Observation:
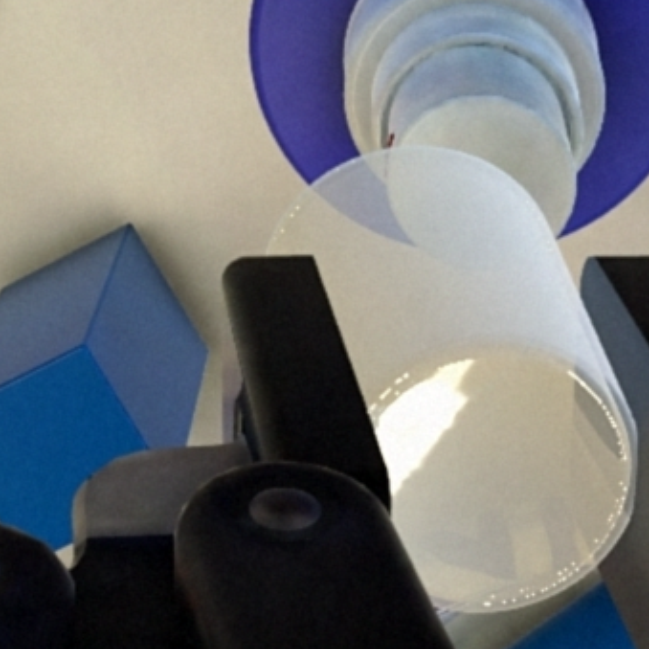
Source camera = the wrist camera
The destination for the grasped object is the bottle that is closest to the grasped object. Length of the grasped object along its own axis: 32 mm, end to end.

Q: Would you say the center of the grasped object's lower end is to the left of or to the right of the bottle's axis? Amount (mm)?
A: Left, 6 mm
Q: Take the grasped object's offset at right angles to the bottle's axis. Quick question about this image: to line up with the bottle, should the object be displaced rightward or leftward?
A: It should be displaced rightward.
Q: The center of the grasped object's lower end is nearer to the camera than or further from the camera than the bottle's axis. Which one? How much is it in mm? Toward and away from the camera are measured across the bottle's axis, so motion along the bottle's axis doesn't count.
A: 0 mm
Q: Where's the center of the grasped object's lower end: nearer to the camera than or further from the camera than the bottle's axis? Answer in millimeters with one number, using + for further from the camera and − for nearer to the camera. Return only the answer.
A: 0
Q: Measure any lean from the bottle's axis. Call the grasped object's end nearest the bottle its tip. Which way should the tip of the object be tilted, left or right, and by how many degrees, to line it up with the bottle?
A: Right, 10.4 degrees
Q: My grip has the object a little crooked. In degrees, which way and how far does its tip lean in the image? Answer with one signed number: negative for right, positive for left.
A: 10.4°
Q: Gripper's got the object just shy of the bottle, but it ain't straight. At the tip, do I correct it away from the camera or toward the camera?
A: Away
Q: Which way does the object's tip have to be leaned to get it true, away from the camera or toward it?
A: Away
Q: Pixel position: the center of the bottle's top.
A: (480, 185)
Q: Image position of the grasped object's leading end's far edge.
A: (409, 415)
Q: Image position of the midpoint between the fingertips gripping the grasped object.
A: (440, 366)
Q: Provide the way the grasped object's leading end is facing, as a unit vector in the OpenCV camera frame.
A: [0.01, -0.29, 0.96]
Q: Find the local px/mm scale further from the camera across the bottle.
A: 10.3
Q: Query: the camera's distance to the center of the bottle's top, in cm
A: 21.0 cm
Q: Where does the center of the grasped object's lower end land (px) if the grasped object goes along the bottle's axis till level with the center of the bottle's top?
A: (412, 189)
